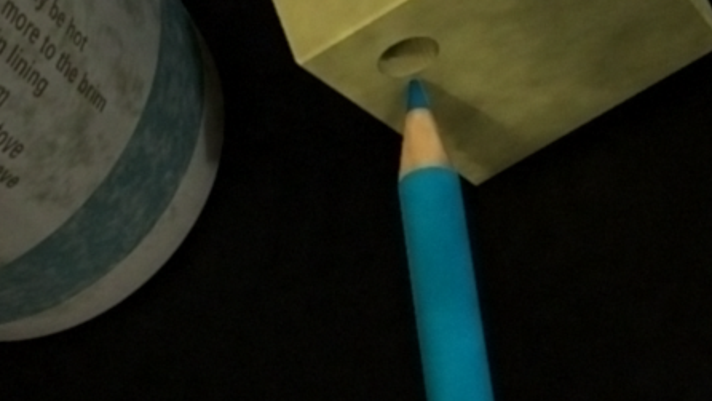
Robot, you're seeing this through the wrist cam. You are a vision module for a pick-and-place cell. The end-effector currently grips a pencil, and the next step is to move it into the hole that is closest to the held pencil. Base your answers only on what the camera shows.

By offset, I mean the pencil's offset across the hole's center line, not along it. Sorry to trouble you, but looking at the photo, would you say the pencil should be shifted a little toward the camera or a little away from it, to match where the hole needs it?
toward

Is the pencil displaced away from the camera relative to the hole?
Yes

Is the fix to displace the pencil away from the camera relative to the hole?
No

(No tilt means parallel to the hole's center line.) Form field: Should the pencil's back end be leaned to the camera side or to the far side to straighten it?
The back end should be leaned 5° to the far side.

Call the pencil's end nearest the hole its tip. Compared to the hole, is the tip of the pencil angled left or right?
Right.

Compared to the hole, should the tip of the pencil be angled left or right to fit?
Left.

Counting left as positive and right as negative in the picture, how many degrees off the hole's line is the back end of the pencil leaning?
11°
